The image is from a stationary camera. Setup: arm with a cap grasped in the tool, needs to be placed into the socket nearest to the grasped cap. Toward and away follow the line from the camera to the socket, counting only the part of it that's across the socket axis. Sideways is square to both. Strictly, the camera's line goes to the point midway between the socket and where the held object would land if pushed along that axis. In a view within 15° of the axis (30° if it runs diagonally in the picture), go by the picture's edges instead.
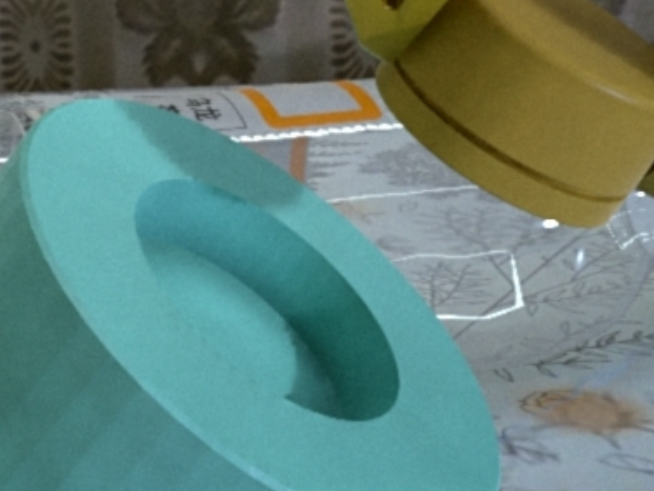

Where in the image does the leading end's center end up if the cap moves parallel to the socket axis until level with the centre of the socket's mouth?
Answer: (350, 302)
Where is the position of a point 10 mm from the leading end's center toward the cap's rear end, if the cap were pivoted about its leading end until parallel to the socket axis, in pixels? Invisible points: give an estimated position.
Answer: (550, 75)
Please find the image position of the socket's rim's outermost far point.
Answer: (312, 246)
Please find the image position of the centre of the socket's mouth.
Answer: (268, 293)
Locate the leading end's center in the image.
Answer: (491, 142)
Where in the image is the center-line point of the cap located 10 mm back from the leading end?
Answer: (540, 69)
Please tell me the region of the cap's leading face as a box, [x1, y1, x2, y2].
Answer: [373, 62, 610, 229]
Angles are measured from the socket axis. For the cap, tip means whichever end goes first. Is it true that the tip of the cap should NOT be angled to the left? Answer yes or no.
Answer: no
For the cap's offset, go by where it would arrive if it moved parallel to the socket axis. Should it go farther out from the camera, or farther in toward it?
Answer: Farther in toward the camera, 12.9 mm.
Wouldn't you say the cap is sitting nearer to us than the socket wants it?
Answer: No
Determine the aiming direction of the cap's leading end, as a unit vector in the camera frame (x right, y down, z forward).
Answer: [-0.44, 0.82, 0.37]
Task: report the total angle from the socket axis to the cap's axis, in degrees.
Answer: 7
